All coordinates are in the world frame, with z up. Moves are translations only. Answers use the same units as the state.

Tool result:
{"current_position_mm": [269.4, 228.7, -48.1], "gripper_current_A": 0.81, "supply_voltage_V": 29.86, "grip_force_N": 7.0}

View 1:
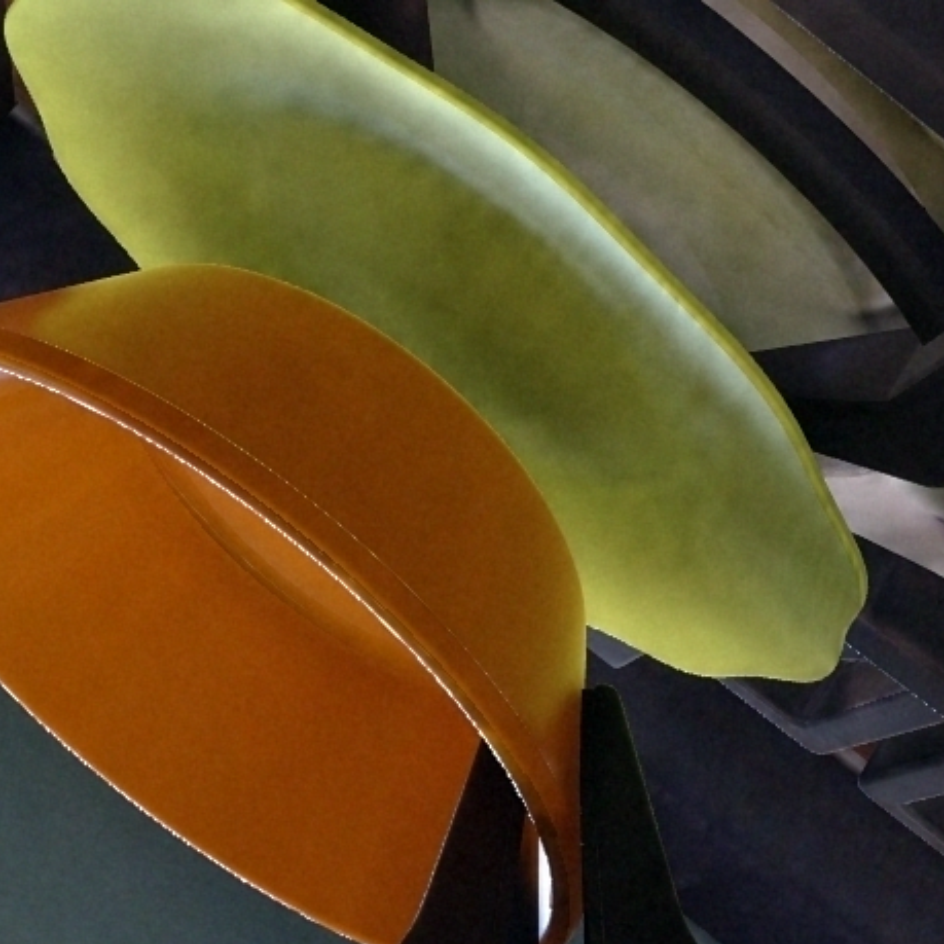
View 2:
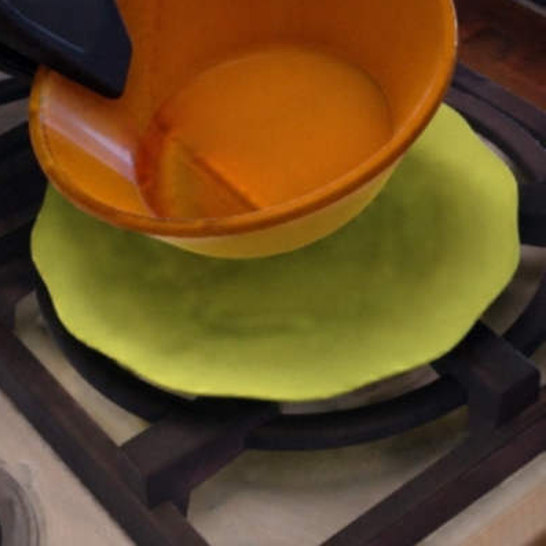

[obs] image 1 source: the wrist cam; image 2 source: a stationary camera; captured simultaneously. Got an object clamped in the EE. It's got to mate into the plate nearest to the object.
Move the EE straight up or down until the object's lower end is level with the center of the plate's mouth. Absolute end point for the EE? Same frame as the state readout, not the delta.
[269.4, 228.7, -62.7]
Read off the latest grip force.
7.0 N
